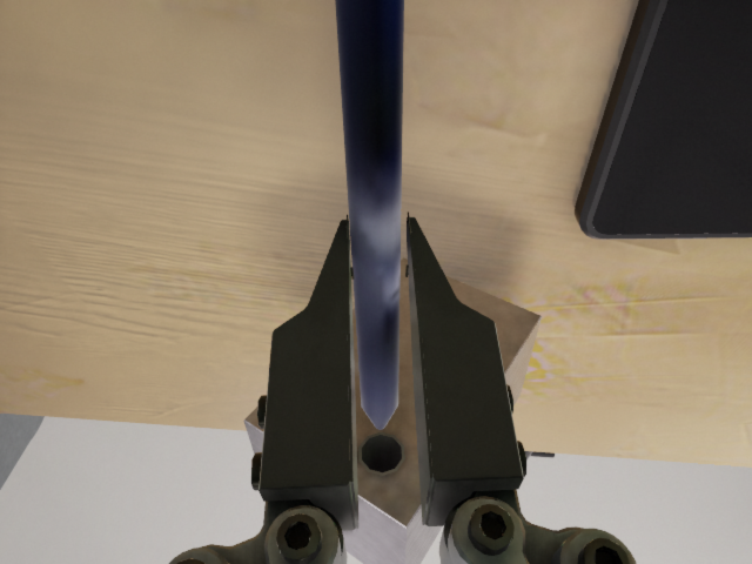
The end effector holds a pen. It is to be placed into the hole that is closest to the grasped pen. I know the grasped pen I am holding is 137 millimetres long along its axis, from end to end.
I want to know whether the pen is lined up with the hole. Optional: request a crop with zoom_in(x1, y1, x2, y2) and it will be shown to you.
zoom_in(300, 340, 480, 520)
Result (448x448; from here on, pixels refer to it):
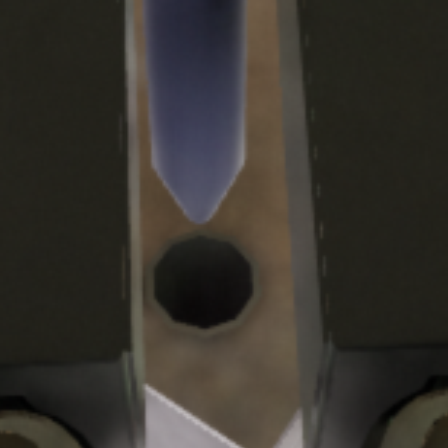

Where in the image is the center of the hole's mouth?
(203, 281)

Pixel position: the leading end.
(199, 212)

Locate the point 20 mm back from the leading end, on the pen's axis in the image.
(197, 112)

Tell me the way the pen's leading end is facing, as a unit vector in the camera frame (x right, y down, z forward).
[0.02, 0.73, 0.68]

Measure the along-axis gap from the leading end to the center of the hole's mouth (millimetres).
6.7

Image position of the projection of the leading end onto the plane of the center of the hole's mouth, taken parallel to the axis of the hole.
(200, 241)

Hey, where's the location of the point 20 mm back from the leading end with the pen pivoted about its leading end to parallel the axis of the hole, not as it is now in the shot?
(197, 113)

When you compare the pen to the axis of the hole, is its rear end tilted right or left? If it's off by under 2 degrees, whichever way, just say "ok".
ok

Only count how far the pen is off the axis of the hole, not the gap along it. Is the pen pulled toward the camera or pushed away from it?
pushed

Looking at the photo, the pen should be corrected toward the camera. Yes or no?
Yes

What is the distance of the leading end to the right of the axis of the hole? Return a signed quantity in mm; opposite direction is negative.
-0.3
